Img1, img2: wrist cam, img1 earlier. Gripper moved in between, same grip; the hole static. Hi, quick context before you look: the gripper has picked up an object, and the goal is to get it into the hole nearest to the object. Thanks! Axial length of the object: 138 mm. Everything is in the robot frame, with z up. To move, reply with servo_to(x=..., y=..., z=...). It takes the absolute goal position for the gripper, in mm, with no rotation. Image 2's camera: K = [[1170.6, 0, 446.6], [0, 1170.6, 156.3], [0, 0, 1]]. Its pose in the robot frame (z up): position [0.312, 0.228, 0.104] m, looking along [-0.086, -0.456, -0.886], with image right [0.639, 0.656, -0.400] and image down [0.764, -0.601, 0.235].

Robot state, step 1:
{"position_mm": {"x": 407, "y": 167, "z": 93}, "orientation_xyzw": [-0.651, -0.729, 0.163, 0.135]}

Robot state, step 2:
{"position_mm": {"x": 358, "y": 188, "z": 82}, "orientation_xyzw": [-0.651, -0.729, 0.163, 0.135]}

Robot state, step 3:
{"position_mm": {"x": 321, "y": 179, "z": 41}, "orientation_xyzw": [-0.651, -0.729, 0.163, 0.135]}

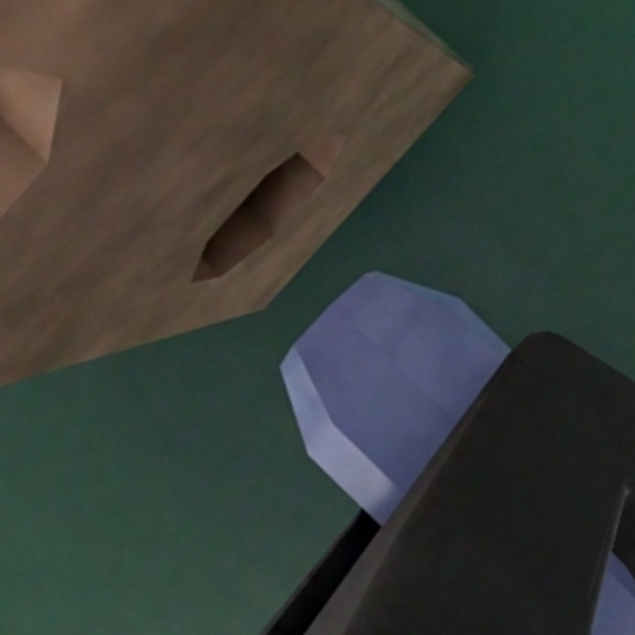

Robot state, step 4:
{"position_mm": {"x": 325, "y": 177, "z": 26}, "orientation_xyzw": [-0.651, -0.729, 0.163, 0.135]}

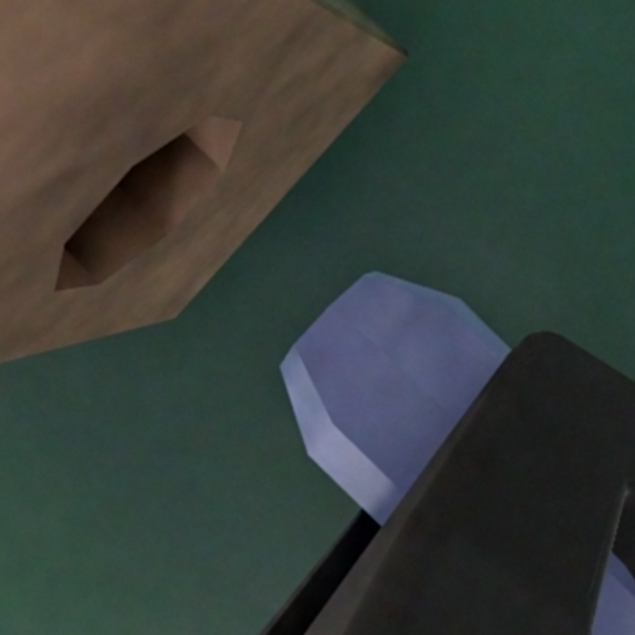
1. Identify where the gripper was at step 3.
{"x": 321, "y": 179, "z": 41}
